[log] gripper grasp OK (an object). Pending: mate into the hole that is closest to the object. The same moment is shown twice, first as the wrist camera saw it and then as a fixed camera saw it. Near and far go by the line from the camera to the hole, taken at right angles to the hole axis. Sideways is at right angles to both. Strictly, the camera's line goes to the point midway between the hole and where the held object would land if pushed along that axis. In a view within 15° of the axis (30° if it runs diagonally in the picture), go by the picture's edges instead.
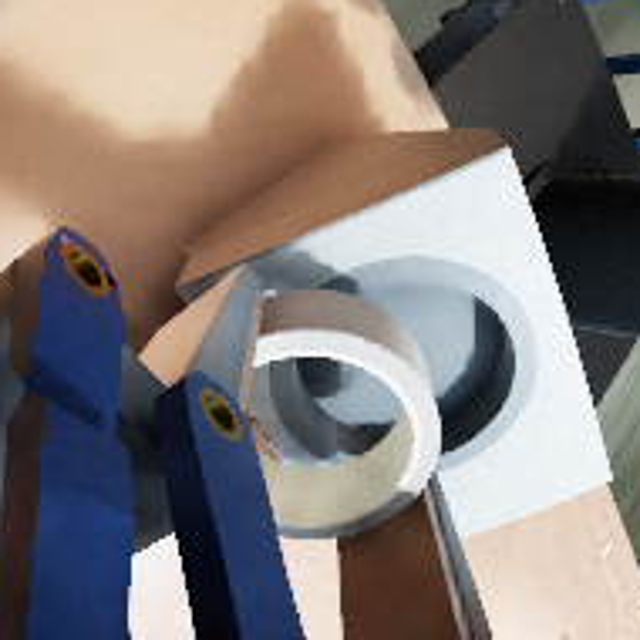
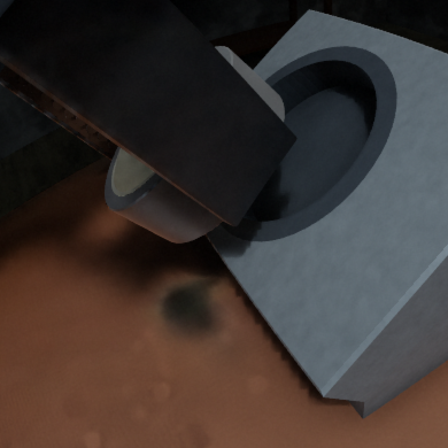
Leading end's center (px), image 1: [312, 394]
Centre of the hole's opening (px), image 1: [405, 379]
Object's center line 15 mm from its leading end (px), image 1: [309, 436]
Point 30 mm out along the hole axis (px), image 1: [419, 477]
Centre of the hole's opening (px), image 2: [291, 134]
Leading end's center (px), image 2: [214, 161]
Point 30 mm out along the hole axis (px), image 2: [203, 63]
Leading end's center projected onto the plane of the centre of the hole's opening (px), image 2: [233, 173]
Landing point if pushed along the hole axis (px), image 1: [313, 375]
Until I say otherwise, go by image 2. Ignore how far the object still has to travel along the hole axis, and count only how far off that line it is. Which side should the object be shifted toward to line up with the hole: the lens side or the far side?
the lens side
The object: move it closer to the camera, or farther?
Closer
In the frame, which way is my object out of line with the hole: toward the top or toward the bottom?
bottom
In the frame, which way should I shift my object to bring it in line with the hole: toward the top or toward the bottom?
top
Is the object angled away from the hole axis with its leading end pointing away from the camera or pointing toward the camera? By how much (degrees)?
Toward, 4.7 degrees
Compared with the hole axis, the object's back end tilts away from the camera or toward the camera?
Away
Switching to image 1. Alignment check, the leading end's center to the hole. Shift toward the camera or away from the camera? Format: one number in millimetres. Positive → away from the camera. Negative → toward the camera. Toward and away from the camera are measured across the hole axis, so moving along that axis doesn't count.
2.7
